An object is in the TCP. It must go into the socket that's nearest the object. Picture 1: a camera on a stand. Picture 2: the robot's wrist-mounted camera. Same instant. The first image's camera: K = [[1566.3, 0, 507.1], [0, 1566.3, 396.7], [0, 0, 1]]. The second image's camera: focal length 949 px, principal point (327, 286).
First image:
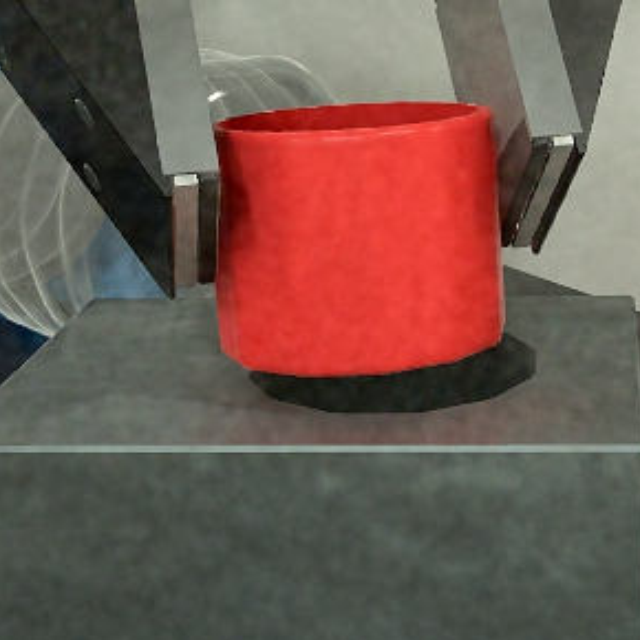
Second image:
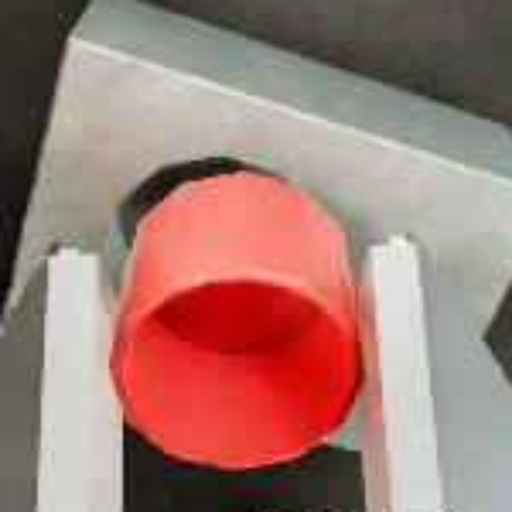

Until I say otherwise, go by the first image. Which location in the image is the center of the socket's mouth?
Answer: (395, 363)

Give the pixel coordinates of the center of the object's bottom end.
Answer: (365, 343)

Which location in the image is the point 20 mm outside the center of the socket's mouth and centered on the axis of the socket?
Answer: (387, 210)

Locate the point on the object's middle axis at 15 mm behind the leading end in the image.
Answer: (356, 226)

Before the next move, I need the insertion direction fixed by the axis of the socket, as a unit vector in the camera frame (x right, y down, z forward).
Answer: [0.02, 0.94, 0.34]

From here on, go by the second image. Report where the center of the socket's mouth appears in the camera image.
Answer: (217, 261)

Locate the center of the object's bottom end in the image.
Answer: (239, 268)

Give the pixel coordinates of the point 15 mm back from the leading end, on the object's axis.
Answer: (239, 320)

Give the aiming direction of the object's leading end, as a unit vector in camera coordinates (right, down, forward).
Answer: [-0.08, -0.54, 0.84]

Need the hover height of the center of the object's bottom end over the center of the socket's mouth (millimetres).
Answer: 3.2

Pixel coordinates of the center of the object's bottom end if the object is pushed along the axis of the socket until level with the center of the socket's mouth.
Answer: (239, 259)

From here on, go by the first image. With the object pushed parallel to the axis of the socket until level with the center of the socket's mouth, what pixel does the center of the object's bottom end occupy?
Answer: (367, 367)

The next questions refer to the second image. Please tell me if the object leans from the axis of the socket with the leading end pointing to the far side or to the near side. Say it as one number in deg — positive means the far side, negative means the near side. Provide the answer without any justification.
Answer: -3.8

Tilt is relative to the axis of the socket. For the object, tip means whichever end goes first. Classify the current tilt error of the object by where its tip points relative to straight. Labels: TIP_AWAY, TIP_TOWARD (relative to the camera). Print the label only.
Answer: TIP_TOWARD

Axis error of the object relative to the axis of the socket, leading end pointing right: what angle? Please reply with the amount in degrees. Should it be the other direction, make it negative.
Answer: -1.1

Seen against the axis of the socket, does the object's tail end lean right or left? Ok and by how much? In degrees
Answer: 1.1 degrees right

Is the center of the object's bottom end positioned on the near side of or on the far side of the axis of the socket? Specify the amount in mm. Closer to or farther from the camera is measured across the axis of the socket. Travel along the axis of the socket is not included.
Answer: 0.5 mm to the near side
